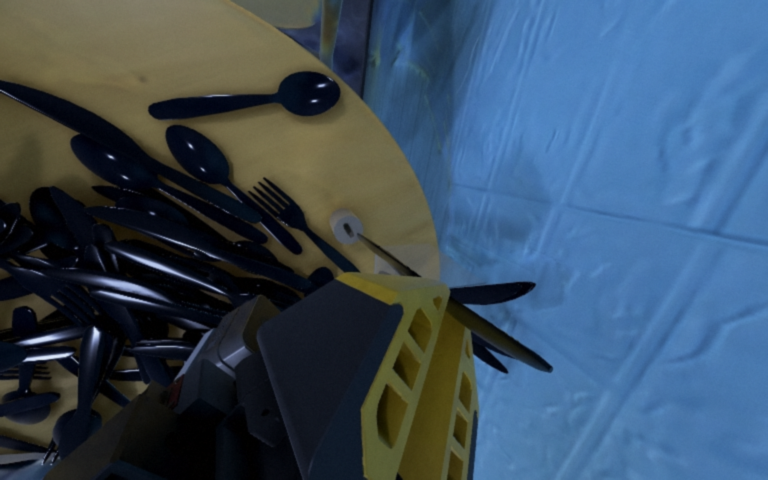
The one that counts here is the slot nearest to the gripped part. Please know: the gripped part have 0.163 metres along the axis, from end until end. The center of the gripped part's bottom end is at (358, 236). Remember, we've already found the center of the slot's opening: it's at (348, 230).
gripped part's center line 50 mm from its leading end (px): (381, 253)
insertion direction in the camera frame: [-0.31, -0.32, 0.89]
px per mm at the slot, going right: 1.1
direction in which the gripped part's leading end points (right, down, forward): [-0.41, -0.24, 0.88]
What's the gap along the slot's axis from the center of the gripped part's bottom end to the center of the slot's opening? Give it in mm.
Can't tell exactly at this size: about 0 to 22 mm. A closer look would help.
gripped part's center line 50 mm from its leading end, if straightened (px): (374, 259)
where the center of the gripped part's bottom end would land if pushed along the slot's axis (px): (355, 232)
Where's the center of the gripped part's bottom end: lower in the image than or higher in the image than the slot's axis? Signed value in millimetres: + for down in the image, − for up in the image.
2.6
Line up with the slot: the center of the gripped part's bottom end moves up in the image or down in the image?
up
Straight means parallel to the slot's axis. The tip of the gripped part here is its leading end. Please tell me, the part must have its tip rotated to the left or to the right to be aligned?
To the right.
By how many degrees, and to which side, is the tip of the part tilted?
5.7° to the left
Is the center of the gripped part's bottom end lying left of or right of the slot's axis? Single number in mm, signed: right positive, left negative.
6.5
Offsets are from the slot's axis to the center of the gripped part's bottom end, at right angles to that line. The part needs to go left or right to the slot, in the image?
Left
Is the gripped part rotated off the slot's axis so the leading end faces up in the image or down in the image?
down
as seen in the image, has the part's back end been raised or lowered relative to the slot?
it's been raised.
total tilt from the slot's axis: 7.0°
